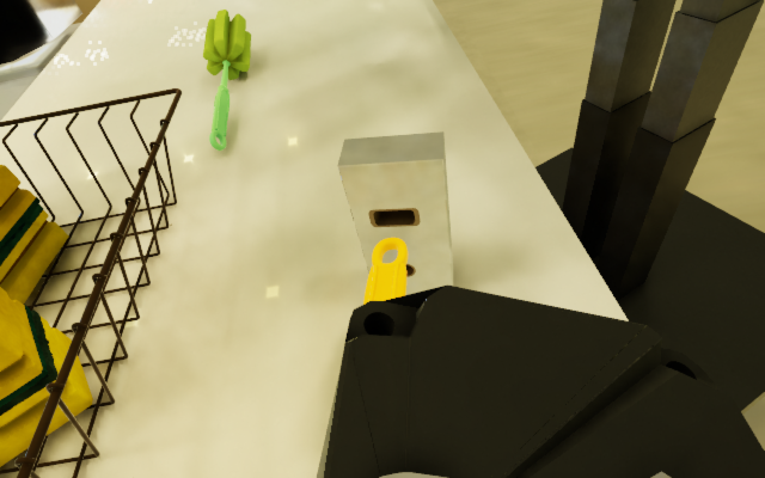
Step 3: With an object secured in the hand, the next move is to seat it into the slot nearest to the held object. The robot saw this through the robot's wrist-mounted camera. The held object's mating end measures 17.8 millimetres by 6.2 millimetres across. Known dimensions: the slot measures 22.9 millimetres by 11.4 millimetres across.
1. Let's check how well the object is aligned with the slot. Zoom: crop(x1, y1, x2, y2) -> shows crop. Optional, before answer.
crop(300, 170, 440, 310)
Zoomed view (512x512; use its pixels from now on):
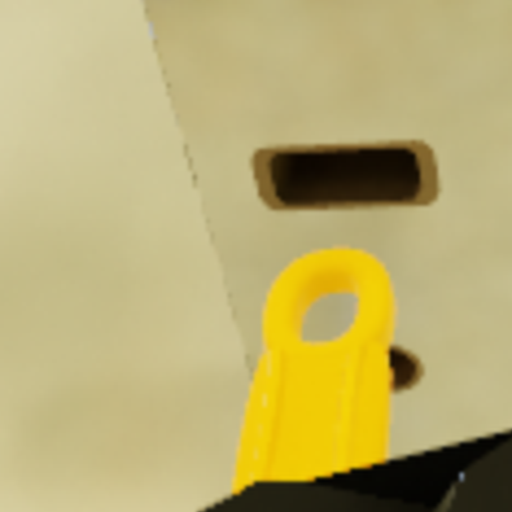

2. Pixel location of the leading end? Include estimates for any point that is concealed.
(336, 260)

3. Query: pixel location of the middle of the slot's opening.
(345, 176)

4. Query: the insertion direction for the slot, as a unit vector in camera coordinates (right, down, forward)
[0.10, -0.74, 0.67]

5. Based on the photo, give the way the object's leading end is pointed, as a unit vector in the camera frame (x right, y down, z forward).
[0.10, -0.66, 0.75]

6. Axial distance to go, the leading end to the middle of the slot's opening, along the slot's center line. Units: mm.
21.1 mm

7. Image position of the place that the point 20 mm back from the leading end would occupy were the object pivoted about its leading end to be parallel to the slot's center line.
(323, 370)

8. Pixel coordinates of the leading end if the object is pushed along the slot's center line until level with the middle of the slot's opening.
(348, 156)

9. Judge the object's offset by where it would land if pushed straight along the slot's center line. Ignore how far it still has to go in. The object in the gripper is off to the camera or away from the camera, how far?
To the camera, 4.5 mm.

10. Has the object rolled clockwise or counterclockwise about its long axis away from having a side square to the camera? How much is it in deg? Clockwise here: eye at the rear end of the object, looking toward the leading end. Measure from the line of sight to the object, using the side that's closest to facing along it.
17° counterclockwise

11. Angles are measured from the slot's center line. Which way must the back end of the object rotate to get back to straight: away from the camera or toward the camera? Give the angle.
Away from the camera, 7°

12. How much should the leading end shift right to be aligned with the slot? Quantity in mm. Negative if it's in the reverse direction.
-0.1

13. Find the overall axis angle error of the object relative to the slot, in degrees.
7
